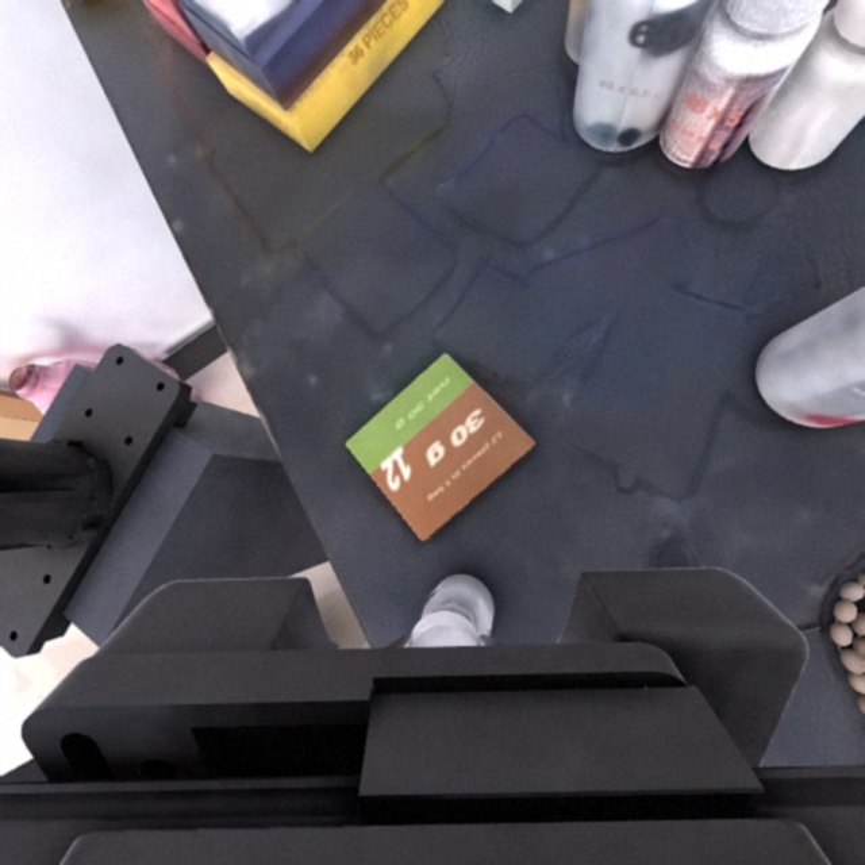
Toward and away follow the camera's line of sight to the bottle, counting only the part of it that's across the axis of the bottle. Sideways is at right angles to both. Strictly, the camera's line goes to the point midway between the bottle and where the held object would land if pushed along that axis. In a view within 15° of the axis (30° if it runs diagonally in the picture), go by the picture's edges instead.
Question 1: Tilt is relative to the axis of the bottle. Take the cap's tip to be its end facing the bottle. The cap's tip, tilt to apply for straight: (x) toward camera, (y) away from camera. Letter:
y
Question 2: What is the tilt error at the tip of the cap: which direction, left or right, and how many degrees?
Left, 14°
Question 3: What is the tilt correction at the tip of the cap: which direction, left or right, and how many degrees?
Right, 14°
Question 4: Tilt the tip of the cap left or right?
Right
